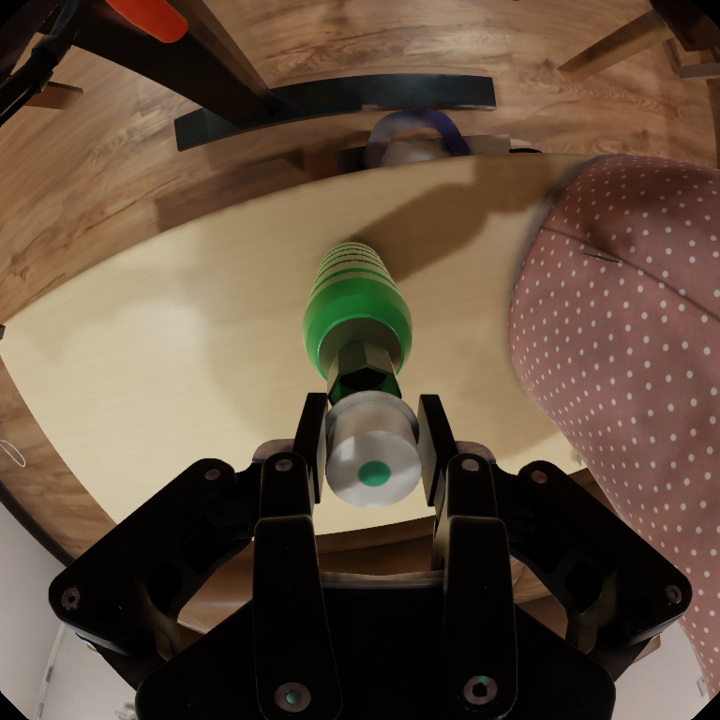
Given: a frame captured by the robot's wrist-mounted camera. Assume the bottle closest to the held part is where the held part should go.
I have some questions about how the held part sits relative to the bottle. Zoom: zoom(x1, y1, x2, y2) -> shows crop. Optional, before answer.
zoom(250, 320, 440, 510)
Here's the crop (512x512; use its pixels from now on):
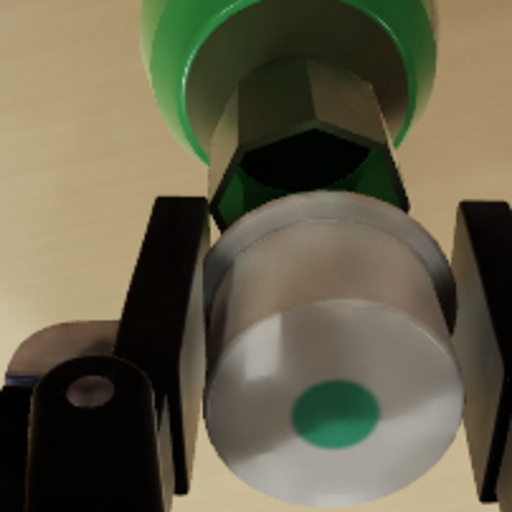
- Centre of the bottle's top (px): (309, 209)
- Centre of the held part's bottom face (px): (324, 310)
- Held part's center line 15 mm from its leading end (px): (331, 373)
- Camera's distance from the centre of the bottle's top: 13.1 cm
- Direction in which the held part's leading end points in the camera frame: [-0.04, -0.31, 0.95]
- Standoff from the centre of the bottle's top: 14.6 mm
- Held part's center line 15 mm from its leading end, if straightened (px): (333, 389)
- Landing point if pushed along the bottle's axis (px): (316, 246)
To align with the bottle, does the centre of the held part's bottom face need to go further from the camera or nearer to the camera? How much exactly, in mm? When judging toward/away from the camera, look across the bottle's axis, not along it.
6.9 mm nearer
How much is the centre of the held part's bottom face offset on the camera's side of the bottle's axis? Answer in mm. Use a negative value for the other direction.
-6.9
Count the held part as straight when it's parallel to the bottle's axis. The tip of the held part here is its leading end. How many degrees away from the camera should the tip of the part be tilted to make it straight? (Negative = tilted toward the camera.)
-10°
